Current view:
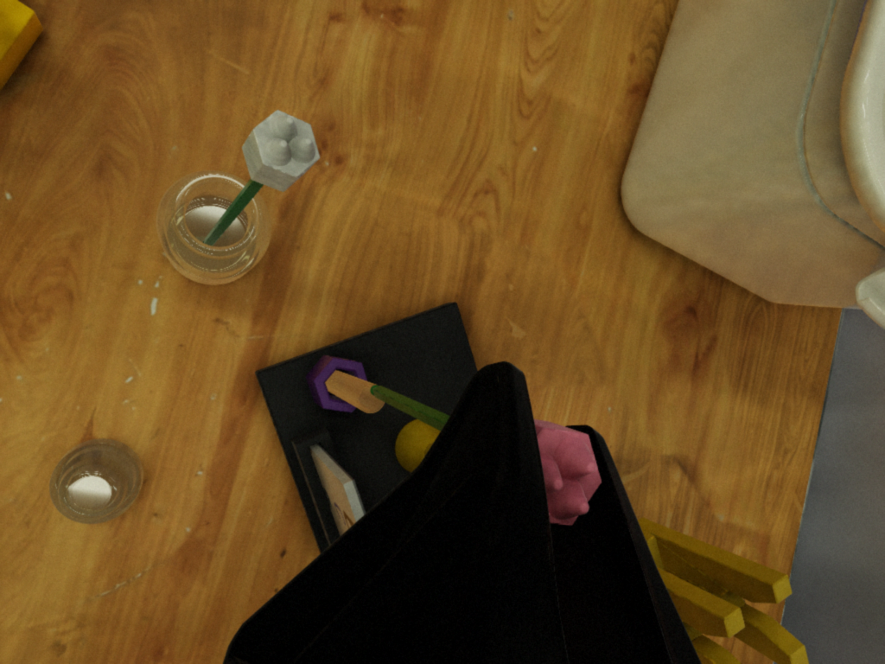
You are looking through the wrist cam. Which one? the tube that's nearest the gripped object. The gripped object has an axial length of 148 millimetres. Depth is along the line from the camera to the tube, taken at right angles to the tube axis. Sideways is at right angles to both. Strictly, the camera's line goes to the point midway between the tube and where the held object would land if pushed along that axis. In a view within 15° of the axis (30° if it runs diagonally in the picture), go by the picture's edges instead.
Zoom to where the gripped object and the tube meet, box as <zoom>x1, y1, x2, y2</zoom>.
<zoom>330, 340, 430, 440</zoom>
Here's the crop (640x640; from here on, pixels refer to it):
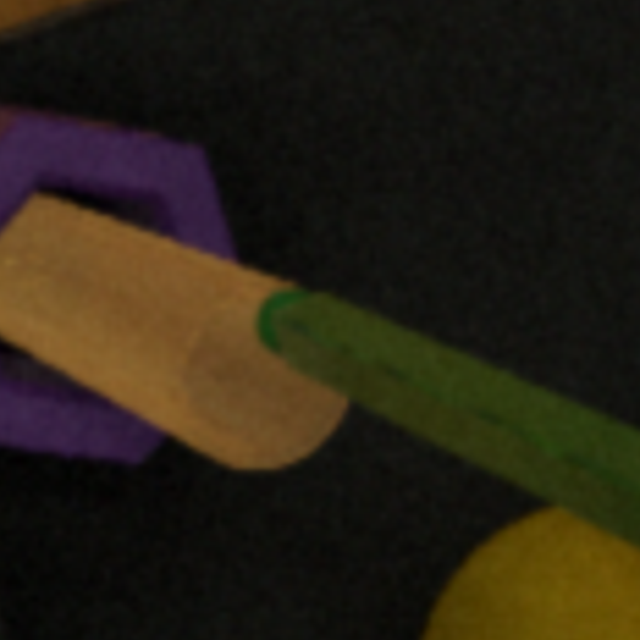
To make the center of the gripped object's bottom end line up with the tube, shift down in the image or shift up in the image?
Down
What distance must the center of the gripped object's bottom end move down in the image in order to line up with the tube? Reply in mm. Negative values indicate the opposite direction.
3.9
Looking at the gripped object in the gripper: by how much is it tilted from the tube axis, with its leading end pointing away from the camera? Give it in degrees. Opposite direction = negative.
0
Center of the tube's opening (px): (263, 375)
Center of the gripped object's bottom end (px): (281, 318)
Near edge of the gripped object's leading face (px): (252, 305)
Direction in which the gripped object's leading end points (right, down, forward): [-0.37, -0.04, 0.93]
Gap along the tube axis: 3.6 mm
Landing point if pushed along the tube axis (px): (266, 312)
